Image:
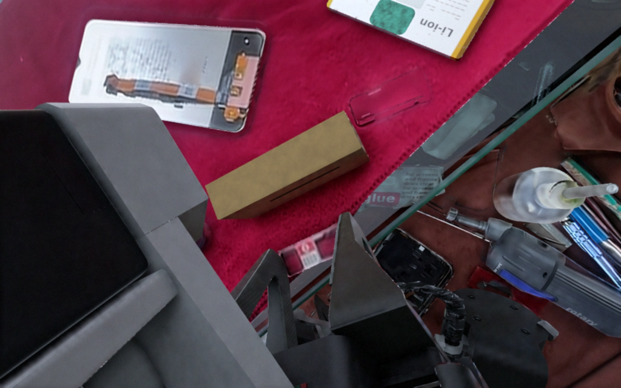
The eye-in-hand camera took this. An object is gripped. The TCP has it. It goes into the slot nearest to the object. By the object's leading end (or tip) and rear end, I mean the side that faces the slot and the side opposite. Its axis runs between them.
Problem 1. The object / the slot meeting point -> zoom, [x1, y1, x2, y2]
[220, 130, 390, 300]
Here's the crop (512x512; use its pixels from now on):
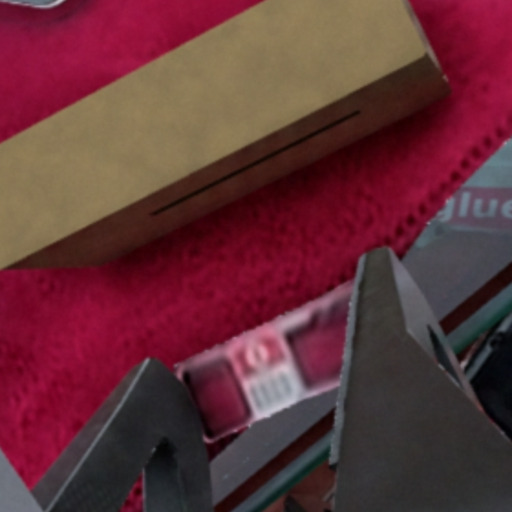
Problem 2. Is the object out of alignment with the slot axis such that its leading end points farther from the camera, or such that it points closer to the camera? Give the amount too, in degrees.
Closer, 1 deg
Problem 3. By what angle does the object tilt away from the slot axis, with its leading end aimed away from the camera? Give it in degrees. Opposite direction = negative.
-1
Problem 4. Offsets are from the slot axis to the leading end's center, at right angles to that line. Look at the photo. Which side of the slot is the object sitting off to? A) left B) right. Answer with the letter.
A
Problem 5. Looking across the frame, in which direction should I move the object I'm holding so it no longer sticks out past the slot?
To the right.
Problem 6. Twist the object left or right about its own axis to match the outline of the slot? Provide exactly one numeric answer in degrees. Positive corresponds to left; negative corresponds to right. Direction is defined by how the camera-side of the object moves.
-4
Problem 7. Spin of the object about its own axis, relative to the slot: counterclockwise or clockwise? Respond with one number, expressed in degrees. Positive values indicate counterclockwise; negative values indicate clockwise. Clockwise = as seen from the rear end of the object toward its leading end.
4
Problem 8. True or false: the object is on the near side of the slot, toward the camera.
True
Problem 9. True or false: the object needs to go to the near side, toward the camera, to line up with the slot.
False
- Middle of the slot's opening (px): [252, 164]
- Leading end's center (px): [273, 315]
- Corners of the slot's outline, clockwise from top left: [146, 215], [358, 109], [361, 112], [154, 215]
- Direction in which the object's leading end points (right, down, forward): [-0.41, -0.90, 0.15]
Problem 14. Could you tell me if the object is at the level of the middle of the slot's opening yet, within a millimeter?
No
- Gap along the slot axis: 0.027 m
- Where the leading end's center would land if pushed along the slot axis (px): [212, 173]
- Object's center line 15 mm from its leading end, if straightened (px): [308, 396]
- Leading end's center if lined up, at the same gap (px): [311, 300]
